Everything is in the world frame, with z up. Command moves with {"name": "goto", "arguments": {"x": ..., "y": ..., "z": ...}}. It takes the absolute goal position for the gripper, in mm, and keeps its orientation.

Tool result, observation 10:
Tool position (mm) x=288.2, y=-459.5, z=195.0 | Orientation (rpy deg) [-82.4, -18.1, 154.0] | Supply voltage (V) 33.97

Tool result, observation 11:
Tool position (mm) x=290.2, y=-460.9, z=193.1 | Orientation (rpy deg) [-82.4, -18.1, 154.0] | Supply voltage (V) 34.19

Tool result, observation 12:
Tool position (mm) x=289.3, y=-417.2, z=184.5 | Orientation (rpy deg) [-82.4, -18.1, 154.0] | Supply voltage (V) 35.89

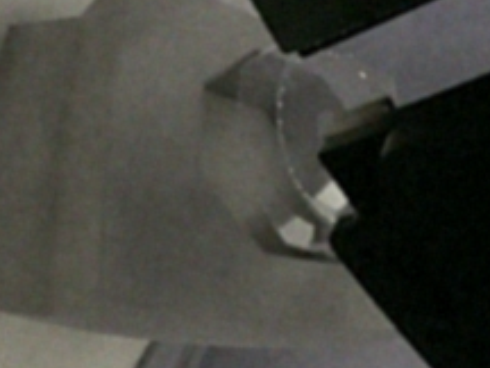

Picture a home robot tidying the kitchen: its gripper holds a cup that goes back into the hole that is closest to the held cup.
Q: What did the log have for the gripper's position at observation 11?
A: x=290.2, y=-460.9, z=193.1

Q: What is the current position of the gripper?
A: x=289.3, y=-417.2, z=184.5

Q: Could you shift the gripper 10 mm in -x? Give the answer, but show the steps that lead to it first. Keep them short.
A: Now at x=289.3, y=-417.2, z=184.5
Move by x=-10.0, y=0.0, z=0.0
x: 289.3 - 10.0 = 279.3
y: -417.2 + 0.0 = -417.2
z: 184.5 + 0.0 = 184.5
Final answer: {"name": "goto", "arguments": {"x": 279.3, "y": -417.2, "z": 184.5}}
